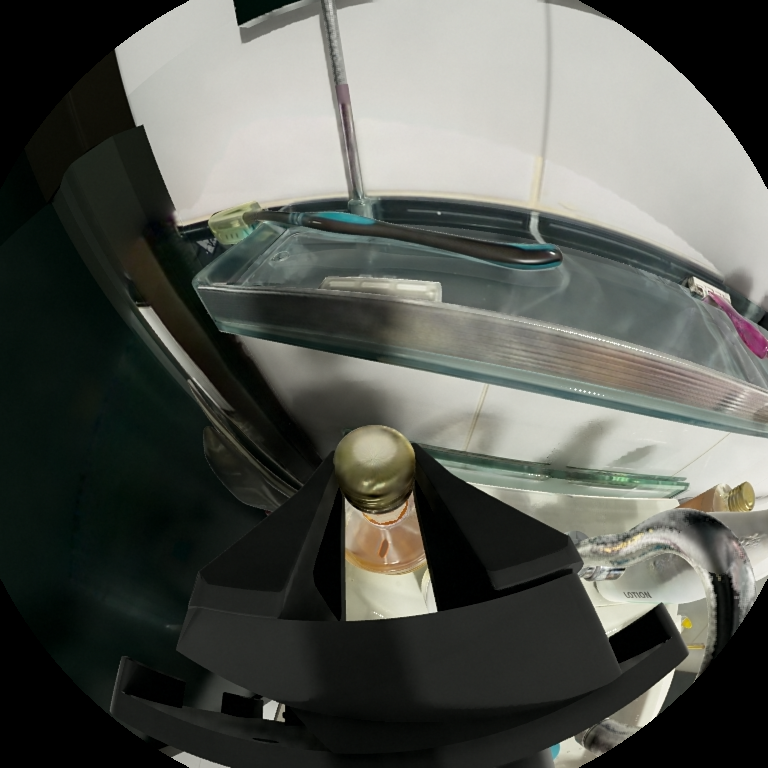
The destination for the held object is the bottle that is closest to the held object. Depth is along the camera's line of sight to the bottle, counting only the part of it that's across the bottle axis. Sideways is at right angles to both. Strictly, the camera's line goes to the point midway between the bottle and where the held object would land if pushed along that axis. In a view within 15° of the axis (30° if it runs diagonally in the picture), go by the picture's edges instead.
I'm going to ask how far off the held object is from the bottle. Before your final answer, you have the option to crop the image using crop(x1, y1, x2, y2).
crop(310, 410, 450, 550)
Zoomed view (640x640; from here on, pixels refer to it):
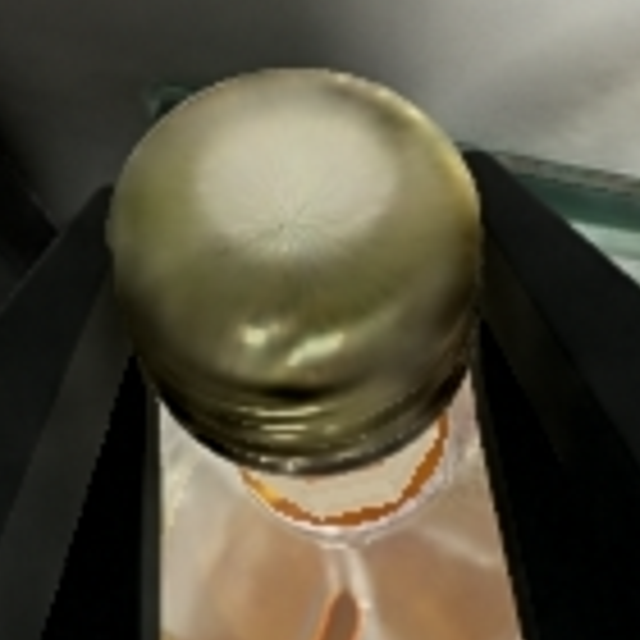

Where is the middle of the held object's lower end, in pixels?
(307,316)

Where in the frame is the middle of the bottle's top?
(324,389)

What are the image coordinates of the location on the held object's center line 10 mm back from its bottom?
(303,271)

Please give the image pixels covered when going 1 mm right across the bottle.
9.3

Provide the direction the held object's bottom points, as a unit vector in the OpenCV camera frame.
[0.01, 0.64, 0.77]

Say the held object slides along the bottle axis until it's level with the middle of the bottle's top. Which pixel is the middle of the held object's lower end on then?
(342,408)

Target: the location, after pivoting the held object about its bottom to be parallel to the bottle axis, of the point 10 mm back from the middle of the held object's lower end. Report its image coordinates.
(292,277)

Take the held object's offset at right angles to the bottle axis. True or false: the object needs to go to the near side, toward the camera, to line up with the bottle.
False

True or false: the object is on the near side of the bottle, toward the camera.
True

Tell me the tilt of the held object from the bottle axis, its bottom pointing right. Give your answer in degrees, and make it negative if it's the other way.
-6
